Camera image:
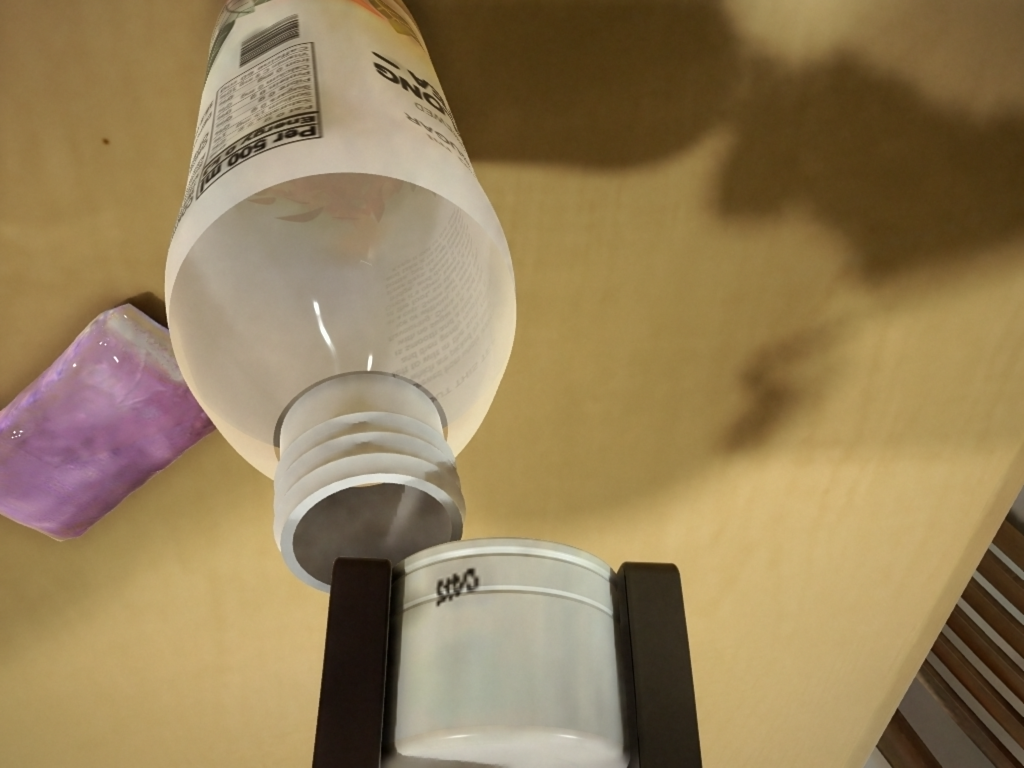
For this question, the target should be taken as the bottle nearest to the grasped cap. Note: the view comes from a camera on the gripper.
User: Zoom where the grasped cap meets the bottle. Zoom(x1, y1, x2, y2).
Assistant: zoom(300, 168, 900, 768)
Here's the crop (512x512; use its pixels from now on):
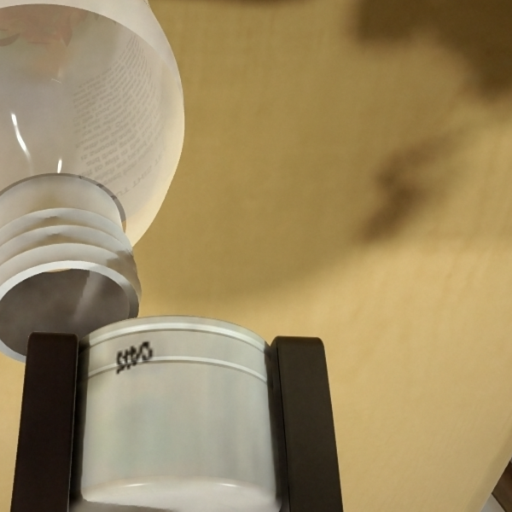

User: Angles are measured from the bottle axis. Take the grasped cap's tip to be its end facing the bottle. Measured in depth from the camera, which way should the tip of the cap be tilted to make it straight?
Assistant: Away from the camera

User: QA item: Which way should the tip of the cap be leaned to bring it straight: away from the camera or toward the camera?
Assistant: The tip should be leaned 13° away from the camera.

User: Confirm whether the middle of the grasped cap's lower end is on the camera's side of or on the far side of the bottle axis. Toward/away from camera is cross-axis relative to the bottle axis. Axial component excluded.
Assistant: Far side

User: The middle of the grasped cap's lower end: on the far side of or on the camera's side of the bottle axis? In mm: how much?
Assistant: Far side, 5.1 mm

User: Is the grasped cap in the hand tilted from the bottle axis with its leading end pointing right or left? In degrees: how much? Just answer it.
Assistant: Right, 12°

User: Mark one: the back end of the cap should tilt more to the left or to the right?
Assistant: right

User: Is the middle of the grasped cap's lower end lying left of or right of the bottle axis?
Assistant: Right

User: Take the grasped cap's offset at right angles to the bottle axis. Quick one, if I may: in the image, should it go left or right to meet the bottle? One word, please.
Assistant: left
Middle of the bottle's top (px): (62, 316)
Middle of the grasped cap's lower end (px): (172, 360)
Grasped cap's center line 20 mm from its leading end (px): (172, 491)
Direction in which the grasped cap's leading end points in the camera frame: [-0.01, -0.79, 0.61]
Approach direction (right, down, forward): [-0.21, -0.61, 0.76]
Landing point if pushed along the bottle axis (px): (161, 317)
